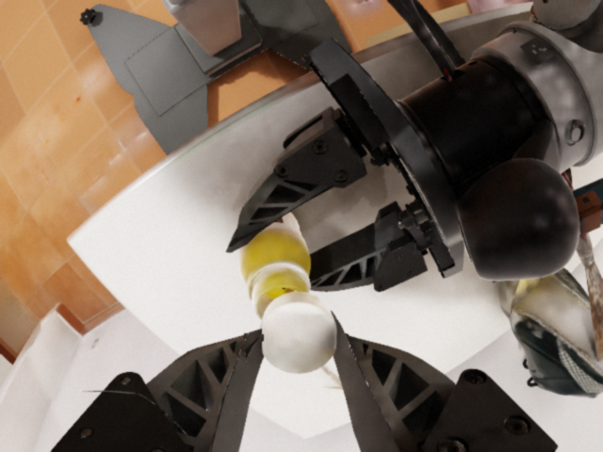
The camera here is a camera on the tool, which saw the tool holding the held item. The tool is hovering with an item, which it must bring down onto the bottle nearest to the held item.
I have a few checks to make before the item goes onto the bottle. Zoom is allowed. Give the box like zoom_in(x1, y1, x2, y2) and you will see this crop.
zoom_in(220, 250, 370, 400)
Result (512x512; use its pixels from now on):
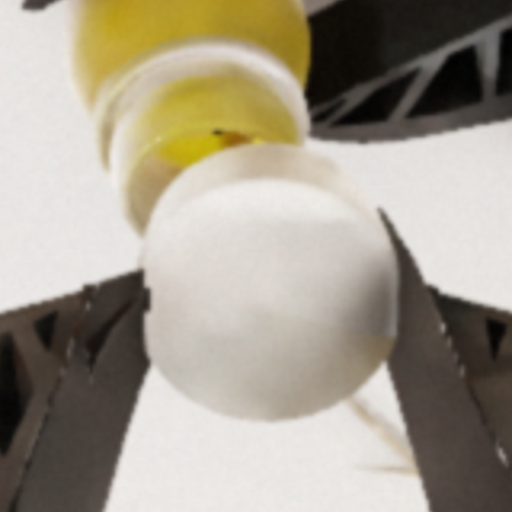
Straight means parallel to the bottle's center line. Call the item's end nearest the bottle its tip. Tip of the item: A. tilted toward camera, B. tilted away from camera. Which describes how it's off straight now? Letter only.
B
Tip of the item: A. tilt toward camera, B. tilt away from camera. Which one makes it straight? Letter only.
A
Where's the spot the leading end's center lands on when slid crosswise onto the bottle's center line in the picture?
(229,261)
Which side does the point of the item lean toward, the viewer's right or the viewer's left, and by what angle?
The viewer's right, 4°
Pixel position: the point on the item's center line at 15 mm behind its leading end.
(268,304)
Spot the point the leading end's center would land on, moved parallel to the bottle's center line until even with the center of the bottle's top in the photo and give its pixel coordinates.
(252,198)
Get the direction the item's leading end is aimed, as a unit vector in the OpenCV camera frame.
[-0.03, -0.01, 1.00]
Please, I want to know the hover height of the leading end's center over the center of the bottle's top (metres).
0.0118 m
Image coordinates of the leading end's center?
(266,258)
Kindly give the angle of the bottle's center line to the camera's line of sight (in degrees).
42°
